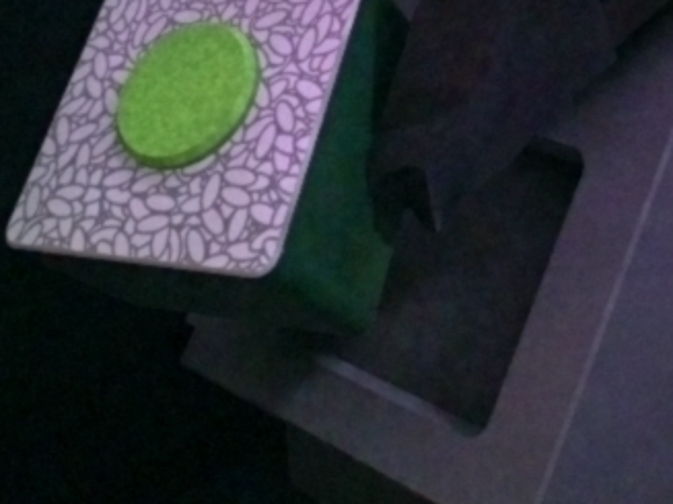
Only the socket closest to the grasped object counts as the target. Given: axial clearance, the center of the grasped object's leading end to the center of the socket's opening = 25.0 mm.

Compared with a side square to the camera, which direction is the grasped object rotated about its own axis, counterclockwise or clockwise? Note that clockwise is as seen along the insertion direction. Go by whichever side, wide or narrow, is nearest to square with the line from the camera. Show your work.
Across its leading end, its midline runs from x=239, y=321 to x=327, y=51
Square to the camera, that would run from x=189, y=298 to x=378, y=65
So it's rolled about 27° counterclockwise
Final answer: Counterclockwise
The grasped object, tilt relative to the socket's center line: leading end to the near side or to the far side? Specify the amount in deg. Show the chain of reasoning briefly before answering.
If it were straight, the grasped object would be seen about 46° from end-on
It's seen about 41° from end-on
Its back end leans 46 - 41 = 5° to the near side, so its leading end points to the far side
Final answer: 5 degrees to the far side
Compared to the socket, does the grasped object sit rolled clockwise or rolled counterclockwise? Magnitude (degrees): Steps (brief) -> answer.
Across its leading end, its midline runs from x=239, y=321 to x=327, y=51
Matched to the socket, that would run from x=211, y=313 to x=355, y=55
So it's rolled about 14° counterclockwise
Final answer: 14 degrees counterclockwise
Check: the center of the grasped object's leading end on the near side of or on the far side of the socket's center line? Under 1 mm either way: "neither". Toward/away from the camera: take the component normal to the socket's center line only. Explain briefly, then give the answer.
Leading end at x=285, y=179, socket at x=421, y=250
Gap along the axis ≈ 25.0 mm
Pushed straight in, it lands at x=399, y=228
Its miss has a component of 29.0 px to the far side
Scale that way ≈ 5.38 px/mm
Offset = 29.0 / 5.38 = 5.4 mm
Final answer: Far side
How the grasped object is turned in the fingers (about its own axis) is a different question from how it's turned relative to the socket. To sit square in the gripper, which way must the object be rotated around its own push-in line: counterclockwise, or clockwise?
It must be rotated clockwise, by 16 degrees.
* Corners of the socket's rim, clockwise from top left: x=373, y=89, x=592, y=148, x=479, y=444, x=270, y=340
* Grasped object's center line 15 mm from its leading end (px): x=217, y=126
